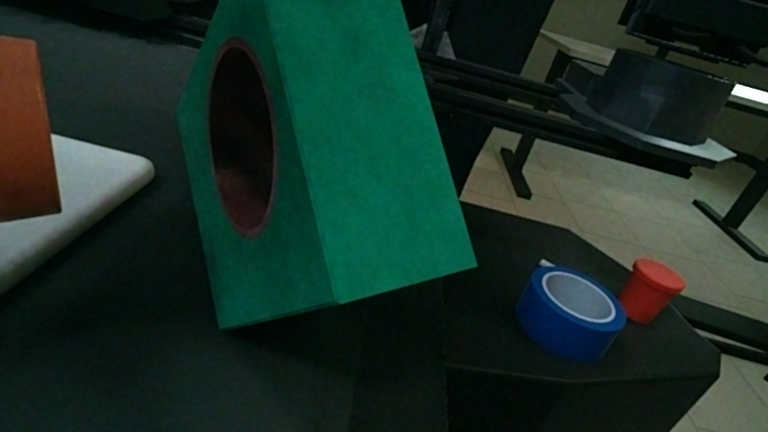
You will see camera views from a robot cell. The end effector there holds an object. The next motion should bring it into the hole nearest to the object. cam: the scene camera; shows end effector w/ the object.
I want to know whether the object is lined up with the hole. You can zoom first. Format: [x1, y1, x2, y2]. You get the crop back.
[0, 0, 430, 430]
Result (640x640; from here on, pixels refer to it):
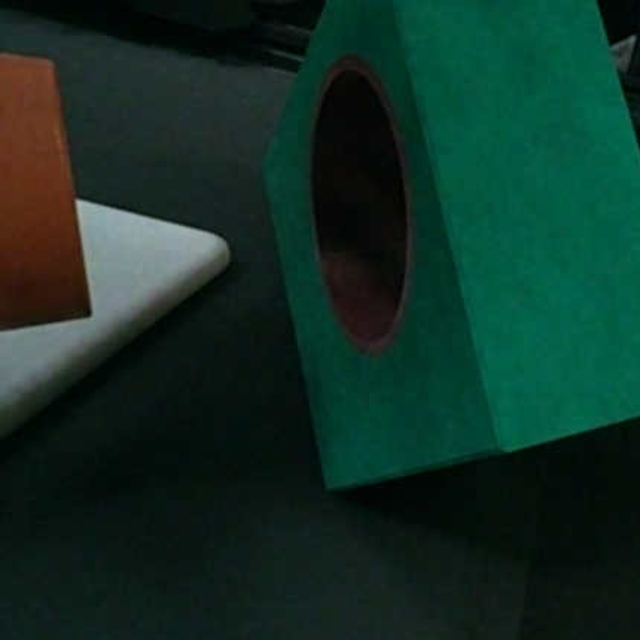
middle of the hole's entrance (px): [352, 211]
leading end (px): [74, 193]
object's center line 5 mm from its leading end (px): [27, 194]
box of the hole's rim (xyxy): [312, 70, 407, 343]
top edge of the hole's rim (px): [343, 70]
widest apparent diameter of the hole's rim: 275 px
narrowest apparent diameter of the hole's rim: 92 px
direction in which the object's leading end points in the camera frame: [0.81, -0.12, 0.58]
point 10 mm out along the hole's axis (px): [281, 212]
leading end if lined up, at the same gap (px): [80, 216]
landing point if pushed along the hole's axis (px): [317, 193]
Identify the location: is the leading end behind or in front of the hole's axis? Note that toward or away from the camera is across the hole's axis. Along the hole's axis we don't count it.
behind
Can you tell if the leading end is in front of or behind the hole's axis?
behind
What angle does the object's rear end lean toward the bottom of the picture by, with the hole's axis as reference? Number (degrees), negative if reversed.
0
